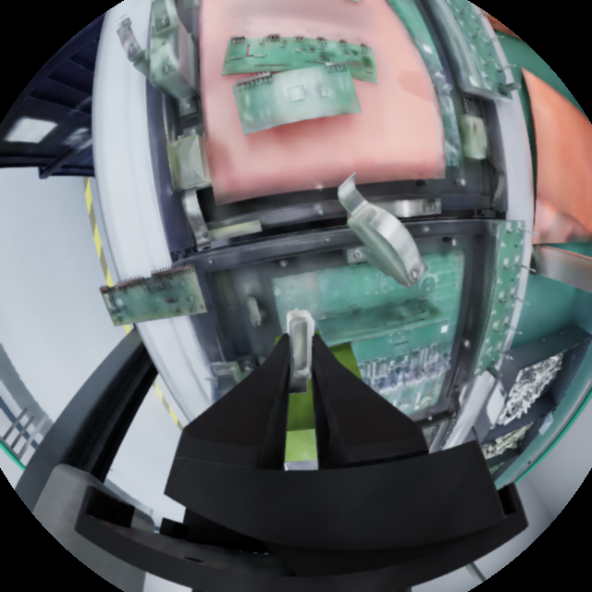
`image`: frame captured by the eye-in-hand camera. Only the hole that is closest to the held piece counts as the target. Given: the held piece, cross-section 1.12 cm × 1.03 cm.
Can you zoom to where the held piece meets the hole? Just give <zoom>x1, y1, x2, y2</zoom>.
<zoom>240, 300, 390, 450</zoom>
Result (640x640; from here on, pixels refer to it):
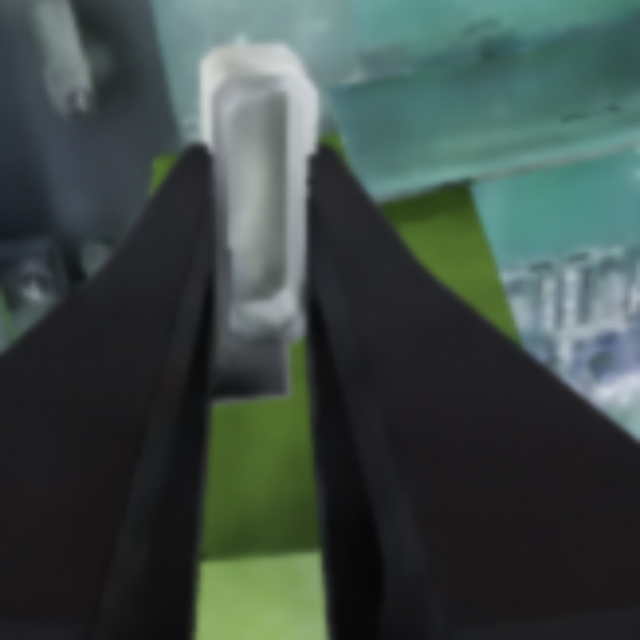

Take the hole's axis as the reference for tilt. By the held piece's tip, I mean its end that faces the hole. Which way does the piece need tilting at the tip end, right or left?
Right

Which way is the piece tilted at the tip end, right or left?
Left

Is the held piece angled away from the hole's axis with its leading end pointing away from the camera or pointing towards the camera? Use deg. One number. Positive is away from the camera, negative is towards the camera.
-3

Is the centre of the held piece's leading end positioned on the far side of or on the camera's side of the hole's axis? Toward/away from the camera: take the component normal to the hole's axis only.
camera's side

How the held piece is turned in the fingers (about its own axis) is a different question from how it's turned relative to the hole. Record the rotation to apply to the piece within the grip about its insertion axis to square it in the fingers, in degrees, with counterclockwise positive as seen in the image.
-9°

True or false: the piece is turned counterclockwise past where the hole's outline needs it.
True

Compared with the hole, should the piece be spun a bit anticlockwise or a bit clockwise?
clockwise

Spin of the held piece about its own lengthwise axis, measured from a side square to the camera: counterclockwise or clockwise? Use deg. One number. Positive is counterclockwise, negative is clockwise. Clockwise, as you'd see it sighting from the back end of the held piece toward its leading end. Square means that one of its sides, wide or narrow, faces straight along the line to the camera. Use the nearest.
+10
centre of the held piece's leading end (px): (257, 321)
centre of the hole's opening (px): (241, 370)
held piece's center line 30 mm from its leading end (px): (256, 106)
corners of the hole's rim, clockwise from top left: (199, 347), (283, 338), (286, 394), (197, 403)
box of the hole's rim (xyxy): [197, 338, 286, 403]
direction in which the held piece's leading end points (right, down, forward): [0.01, 0.95, 0.32]
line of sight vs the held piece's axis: 52 degrees
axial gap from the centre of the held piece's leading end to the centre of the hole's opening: 17 mm
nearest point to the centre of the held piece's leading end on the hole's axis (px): (222, 279)
